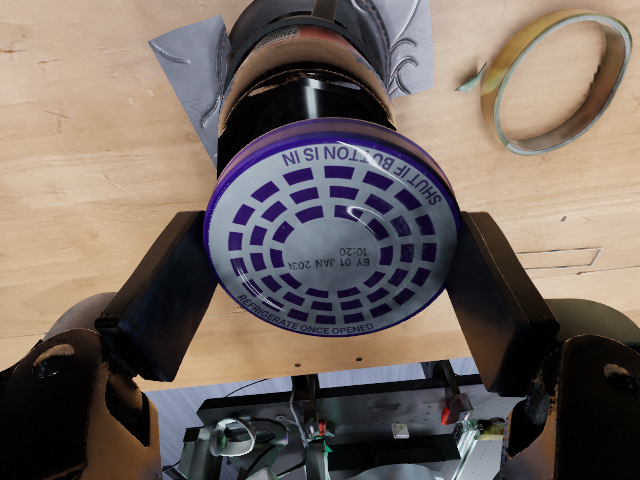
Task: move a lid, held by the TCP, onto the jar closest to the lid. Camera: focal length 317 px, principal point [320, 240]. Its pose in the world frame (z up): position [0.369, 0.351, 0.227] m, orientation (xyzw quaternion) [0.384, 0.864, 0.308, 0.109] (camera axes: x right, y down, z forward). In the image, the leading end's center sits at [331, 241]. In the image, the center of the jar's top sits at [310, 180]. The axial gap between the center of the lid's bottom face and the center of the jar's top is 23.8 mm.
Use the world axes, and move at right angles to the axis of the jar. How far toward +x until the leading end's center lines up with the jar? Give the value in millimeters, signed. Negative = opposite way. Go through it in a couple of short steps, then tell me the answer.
Move to the right ≈ -4.5 mm, along [-0.74, 0.68, 0.00]
Move further from the camera ≈ -6.9 mm, along [0.68, 0.74, 0.00]
x: -4.5 × -0.74 + -6.9 × 0.68 = -1.4 mm
Final answer: -1.4
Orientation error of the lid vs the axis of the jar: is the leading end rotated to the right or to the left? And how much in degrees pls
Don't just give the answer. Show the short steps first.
Leading end at [331, 241]
10 mm back along its center line: [330, 265]
If it were straight, that would be at [334, 265]
The difference has a component of 3.5 px to the left
At about 3.95 px/mm, that's 3.5 / 3.95 = 0.9 mm
Its tail end leans asin(0.9 / 10) = 5° that way, so its leading end points to the right
Final answer: Right, 5°
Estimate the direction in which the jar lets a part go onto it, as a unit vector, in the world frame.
[0.00, 0.00, -1.00]
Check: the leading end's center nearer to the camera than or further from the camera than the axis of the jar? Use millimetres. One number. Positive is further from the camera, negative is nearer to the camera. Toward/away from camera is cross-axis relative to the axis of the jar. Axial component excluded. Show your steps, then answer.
Leading end at [331, 241], jar at [310, 180]
Gap along the axis ≈ 23.8 mm
Pushed straight on, it lands at [325, 197]
Its miss has a component of 18.4 px further from the camera
Scale that way ≈ 2.68 px/mm
Offset = 18.4 / 2.68 = 6.9 mm
Final answer: +6.9
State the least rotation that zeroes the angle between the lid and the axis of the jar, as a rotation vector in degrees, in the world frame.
[-4, -3, 0]
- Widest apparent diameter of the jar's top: 189 px
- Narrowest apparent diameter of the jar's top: 171 px
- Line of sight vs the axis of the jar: 27°
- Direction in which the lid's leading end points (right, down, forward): [0.04, -0.60, 0.80]
